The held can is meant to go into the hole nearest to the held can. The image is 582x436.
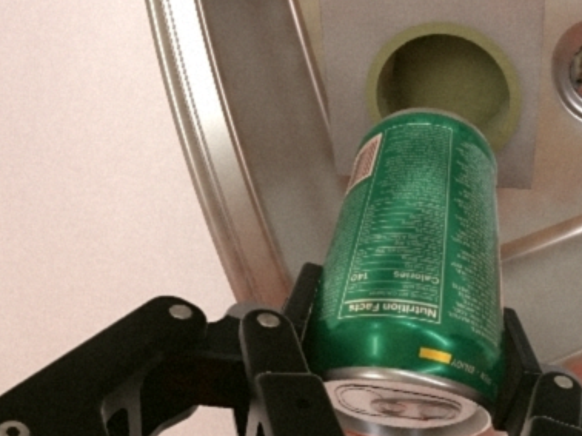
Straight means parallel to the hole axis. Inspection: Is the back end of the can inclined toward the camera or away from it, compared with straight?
The back end is inclined 10° away from the camera.
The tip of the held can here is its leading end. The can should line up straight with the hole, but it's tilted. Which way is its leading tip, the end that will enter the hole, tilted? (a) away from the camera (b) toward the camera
b
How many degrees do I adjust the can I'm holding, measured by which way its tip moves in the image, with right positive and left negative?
9°
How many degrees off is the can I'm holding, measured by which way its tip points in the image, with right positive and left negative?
-9°
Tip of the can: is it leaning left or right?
Left.
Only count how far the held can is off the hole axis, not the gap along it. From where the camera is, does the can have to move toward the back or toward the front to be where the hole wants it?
front
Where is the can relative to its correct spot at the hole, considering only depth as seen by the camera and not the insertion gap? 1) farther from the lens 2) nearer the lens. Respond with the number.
1
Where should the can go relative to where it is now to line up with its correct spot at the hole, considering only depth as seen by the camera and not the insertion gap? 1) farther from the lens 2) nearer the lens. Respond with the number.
2
